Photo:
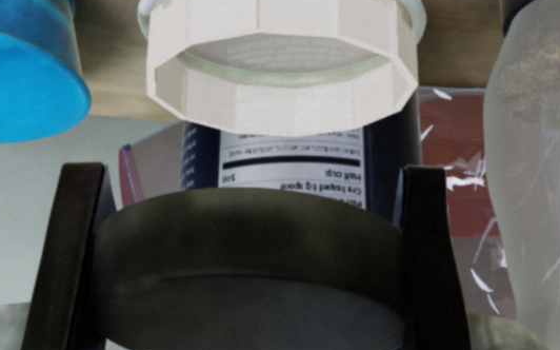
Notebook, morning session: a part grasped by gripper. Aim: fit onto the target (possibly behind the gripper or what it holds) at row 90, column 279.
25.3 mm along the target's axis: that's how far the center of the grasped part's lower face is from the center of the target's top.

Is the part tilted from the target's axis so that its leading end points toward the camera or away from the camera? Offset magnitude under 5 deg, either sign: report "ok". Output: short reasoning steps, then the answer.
Leading end at (251, 252)
10 mm back along its center line: (249, 311)
If it were straight, that would be at (249, 314)
The difference has a component of 1.6 px toward the camera
At about 1.03 px/mm, that's 1.6 / 1.03 = 1.6 mm
Its rear end leans asin(1.6 / 10) = 9° that way, so its leading end points away from the camera
Answer: Away
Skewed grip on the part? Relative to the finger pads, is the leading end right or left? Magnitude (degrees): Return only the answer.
0 deg
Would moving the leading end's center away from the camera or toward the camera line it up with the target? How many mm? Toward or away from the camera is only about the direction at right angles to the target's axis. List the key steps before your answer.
Leading end at (251, 252), target at (279, 90)
Gap along the axis ≈ 25.3 mm
Pushed straight on, it lands at (255, 108)
Its miss has a component of 18.9 px away from the camera
Scale that way ≈ 2.25 px/mm
Offset = 18.9 / 2.25 = 8.4 mm
Answer: Toward, 8.4 mm
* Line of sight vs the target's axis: 67 deg
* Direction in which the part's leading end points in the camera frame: [0.03, -0.86, 0.52]
